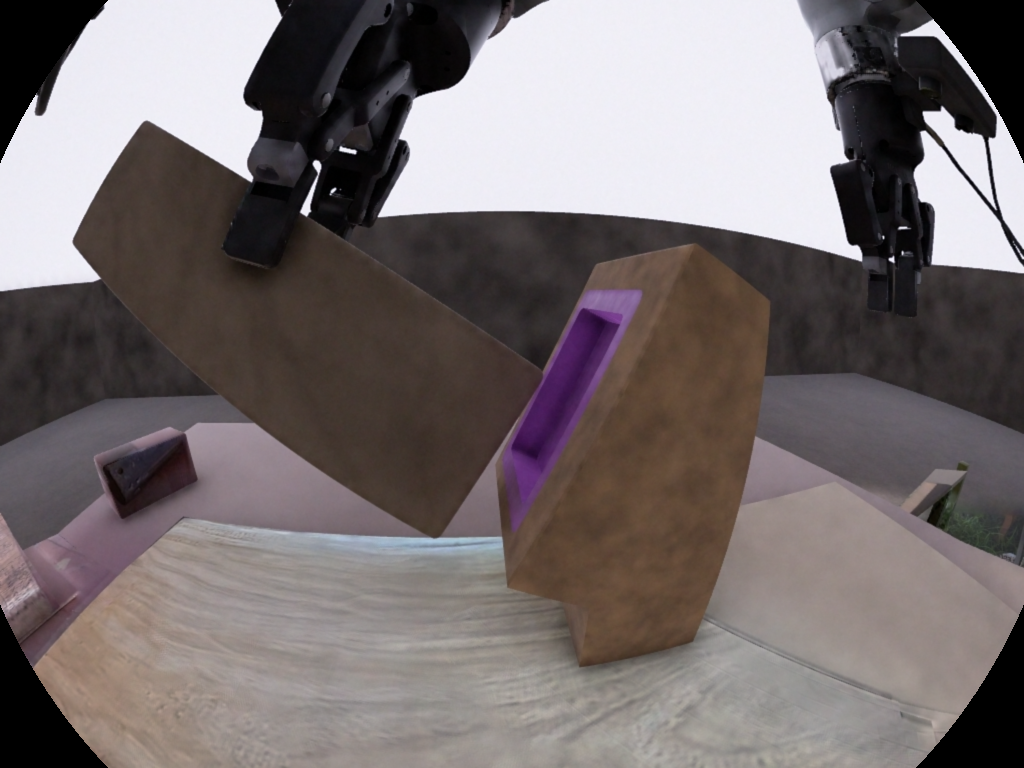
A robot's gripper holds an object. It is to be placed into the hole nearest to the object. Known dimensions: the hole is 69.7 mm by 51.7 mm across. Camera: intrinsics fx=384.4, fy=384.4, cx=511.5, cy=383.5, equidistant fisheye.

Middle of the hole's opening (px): (557, 394)
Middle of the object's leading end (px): (483, 446)
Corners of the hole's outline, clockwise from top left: (581, 307), (625, 314), (522, 506), (510, 447)
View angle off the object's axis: 79°
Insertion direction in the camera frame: [0.90, 0.41, 0.17]
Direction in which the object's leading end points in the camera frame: [0.82, 0.54, 0.17]
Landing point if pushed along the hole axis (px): (520, 461)

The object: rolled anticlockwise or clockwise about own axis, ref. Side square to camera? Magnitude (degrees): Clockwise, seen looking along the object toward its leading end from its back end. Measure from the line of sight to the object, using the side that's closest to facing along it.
7° clockwise

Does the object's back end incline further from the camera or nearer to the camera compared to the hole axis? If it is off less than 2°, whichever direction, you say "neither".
neither

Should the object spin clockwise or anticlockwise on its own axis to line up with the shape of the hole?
Clockwise

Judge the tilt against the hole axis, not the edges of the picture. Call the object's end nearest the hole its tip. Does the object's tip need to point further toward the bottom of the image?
No

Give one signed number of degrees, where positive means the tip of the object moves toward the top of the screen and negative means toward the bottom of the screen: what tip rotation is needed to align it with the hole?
9

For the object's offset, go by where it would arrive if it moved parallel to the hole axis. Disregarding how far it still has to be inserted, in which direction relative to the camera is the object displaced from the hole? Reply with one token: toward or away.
away

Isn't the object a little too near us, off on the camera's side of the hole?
No
